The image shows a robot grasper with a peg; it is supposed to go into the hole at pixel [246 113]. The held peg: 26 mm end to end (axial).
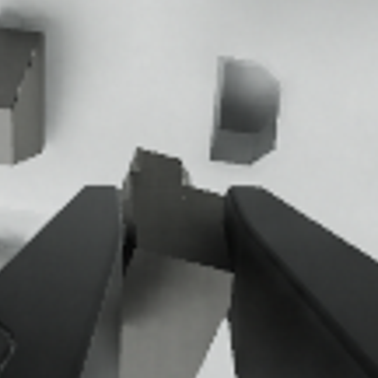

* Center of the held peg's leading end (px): (145, 205)
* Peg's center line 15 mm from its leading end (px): (152, 274)
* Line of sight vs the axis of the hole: 28°
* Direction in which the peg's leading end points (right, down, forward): [0.00, -0.45, 0.89]
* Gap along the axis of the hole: 27.8 mm
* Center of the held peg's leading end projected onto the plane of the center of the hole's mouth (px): (178, 112)
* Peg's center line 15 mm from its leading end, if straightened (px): (122, 271)

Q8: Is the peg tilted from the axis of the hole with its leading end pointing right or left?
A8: Left

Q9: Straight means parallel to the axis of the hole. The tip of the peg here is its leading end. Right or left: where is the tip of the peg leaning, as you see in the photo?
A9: left

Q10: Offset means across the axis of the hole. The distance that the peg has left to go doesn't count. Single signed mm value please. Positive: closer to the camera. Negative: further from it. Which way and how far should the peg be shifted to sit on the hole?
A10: 3.1

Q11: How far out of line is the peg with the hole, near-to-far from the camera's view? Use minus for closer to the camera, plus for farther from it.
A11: +3.1 mm
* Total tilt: 14°
